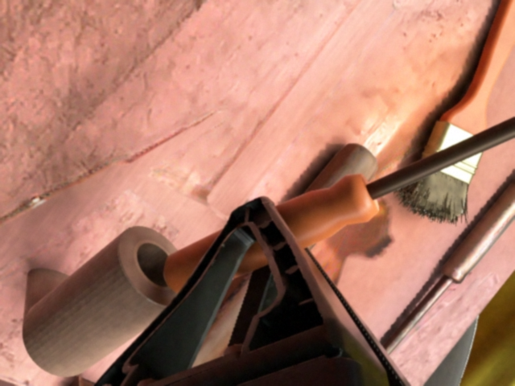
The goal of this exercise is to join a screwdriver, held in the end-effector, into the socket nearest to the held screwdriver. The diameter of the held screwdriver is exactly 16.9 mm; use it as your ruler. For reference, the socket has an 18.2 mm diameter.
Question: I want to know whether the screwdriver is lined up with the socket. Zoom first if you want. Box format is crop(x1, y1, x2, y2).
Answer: crop(90, 166, 310, 386)
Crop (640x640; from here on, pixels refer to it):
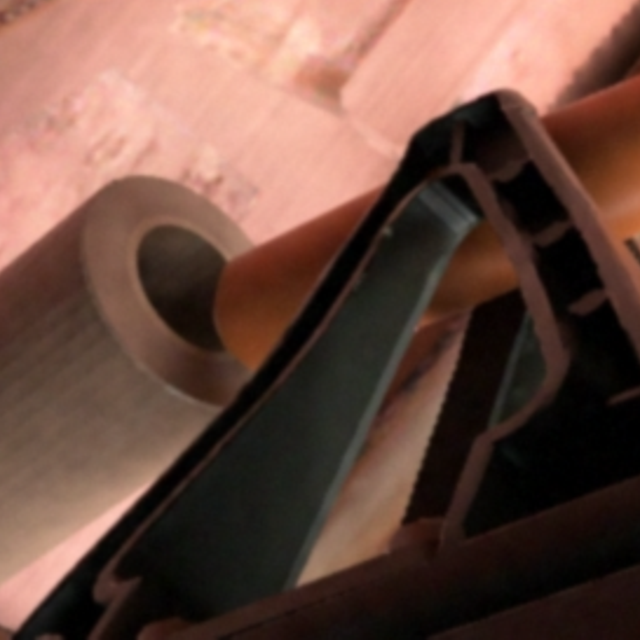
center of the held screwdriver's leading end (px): (239,325)
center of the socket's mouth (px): (194,286)
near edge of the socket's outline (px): (156,313)
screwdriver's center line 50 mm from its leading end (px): (584,175)
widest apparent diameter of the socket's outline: 145 px
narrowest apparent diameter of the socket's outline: 88 px
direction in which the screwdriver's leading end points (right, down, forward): [-0.82, 0.40, 0.40]
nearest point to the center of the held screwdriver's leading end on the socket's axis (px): (208,276)
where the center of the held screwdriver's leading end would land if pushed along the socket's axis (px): (225,335)
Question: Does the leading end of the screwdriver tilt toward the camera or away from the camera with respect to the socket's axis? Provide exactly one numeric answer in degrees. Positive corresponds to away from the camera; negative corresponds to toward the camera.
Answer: +4.3
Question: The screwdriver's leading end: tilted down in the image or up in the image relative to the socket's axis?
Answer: up
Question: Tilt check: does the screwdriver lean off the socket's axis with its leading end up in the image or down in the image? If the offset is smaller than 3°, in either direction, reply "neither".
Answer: up
